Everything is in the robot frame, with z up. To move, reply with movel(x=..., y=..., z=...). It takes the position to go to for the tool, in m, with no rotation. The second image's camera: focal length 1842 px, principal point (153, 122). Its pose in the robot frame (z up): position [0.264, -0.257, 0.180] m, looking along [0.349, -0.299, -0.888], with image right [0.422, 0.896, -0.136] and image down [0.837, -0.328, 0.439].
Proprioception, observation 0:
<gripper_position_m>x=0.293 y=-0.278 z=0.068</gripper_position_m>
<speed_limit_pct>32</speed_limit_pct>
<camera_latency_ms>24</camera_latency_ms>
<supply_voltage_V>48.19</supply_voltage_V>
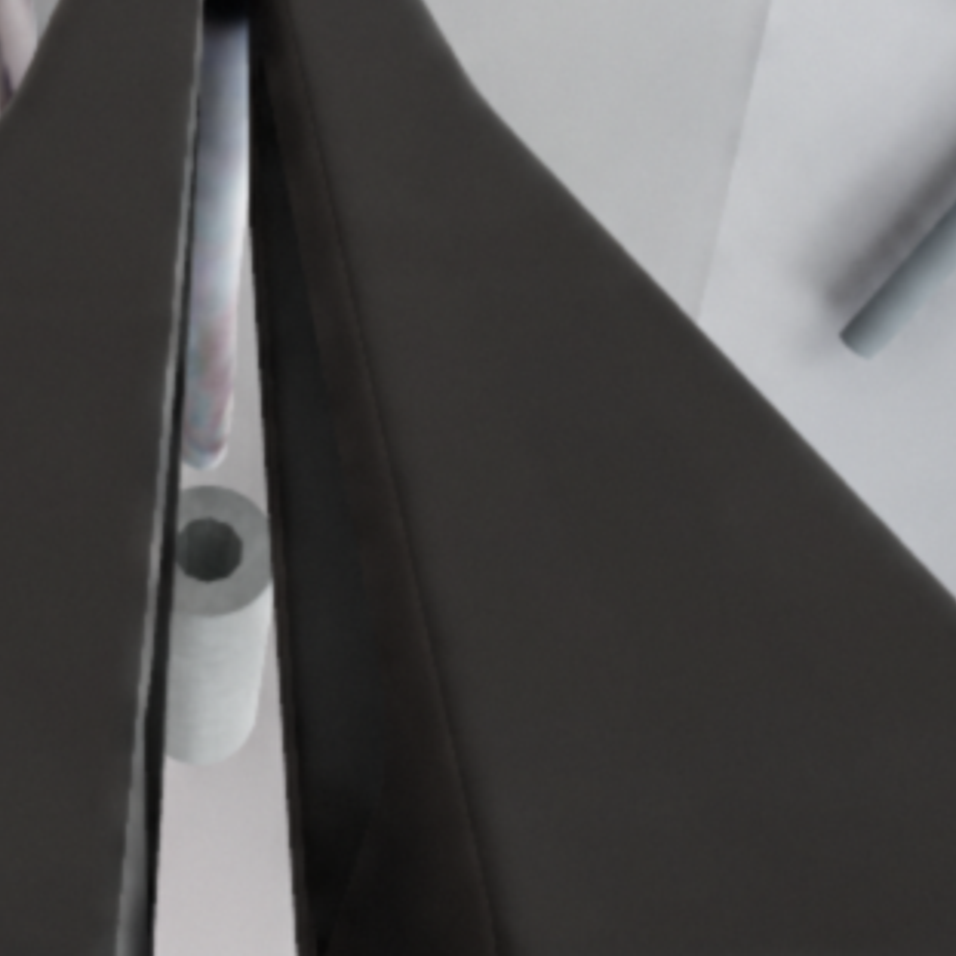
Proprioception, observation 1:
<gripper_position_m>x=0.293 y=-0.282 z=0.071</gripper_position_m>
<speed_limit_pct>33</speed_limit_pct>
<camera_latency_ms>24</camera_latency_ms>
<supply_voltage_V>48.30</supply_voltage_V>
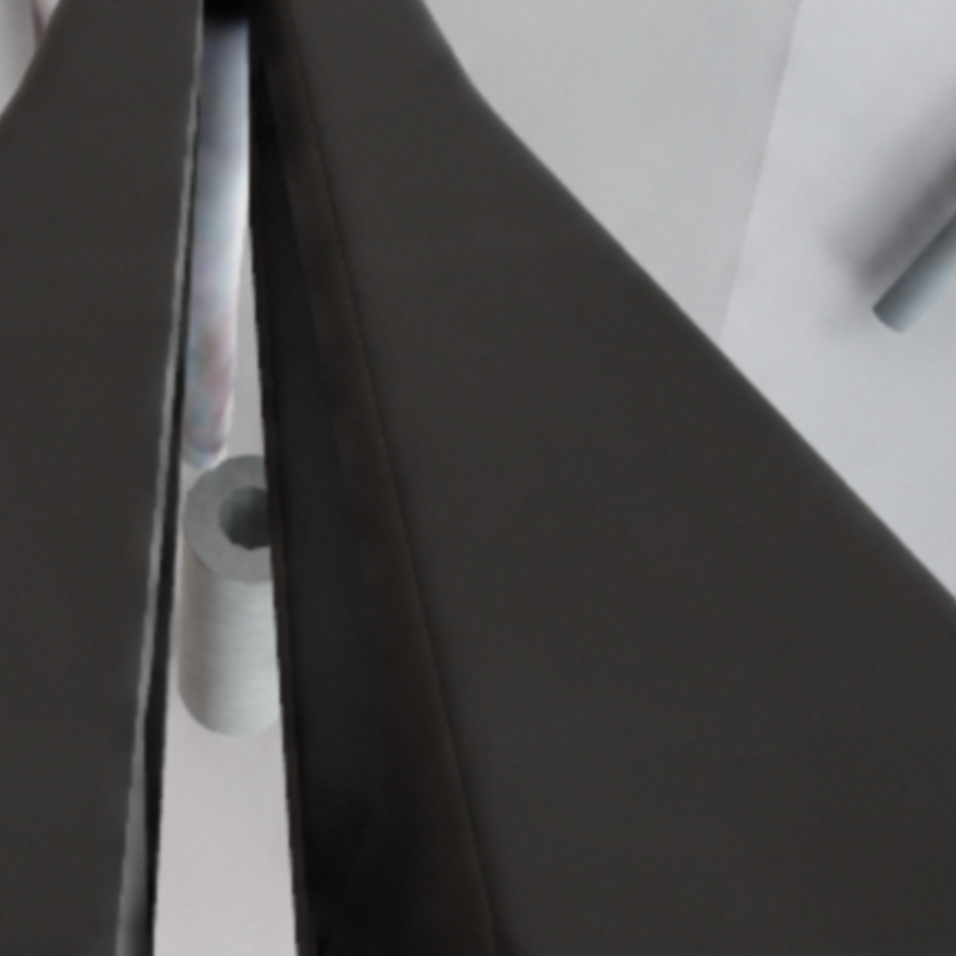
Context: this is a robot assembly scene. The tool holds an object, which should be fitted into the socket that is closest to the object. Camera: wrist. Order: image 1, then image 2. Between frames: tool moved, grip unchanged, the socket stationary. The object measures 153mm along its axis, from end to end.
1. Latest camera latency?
24 ms
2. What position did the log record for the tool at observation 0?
x=0.293 y=-0.278 z=0.068
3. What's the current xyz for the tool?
x=0.293 y=-0.282 z=0.071
